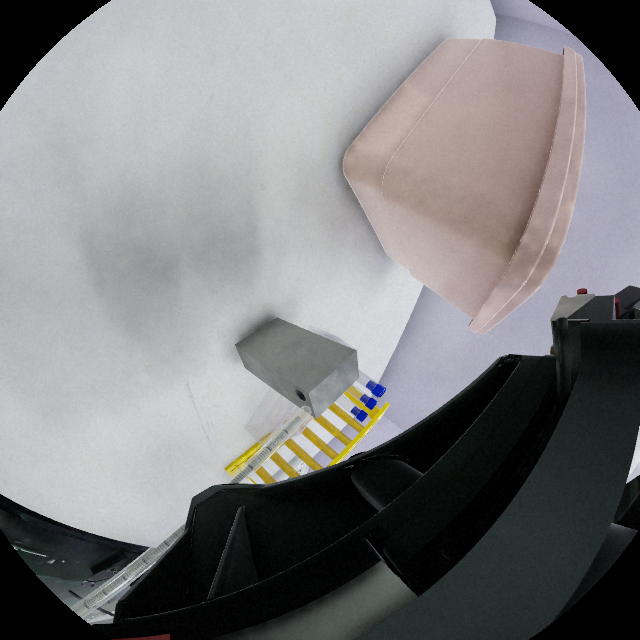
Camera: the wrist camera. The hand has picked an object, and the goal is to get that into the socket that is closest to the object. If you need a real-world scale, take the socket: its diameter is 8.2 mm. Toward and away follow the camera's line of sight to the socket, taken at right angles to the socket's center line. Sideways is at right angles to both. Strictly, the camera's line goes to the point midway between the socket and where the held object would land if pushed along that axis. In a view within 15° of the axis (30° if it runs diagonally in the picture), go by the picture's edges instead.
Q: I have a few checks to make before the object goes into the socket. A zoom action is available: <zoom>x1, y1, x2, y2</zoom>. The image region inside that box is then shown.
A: <zoom>270, 360, 380, 470</zoom>
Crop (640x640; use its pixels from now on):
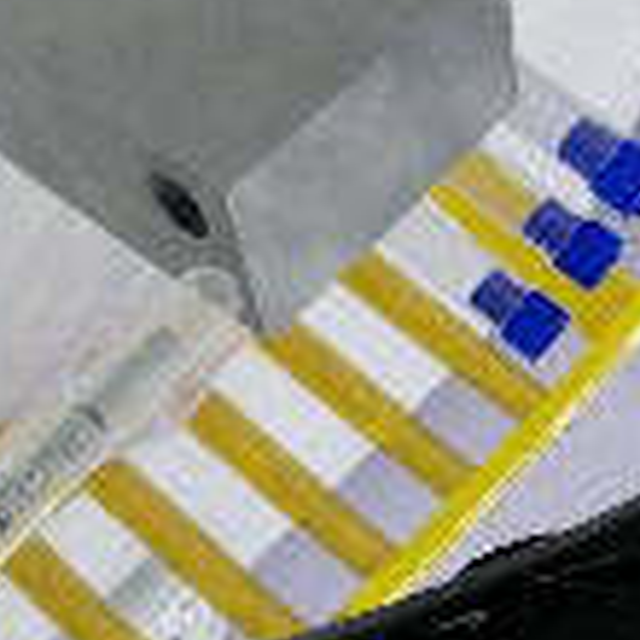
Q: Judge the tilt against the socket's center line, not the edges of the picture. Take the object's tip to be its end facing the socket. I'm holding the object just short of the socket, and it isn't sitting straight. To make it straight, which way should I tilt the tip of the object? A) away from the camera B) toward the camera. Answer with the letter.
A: B
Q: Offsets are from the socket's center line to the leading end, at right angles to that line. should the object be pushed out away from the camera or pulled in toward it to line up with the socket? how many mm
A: pushed out away from the camera, 7 mm
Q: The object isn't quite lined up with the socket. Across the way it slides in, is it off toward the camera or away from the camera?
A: toward
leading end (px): (221, 282)
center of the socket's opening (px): (177, 204)
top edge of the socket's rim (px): (148, 172)
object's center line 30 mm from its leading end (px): (9, 503)
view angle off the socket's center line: 69°
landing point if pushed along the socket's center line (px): (256, 251)
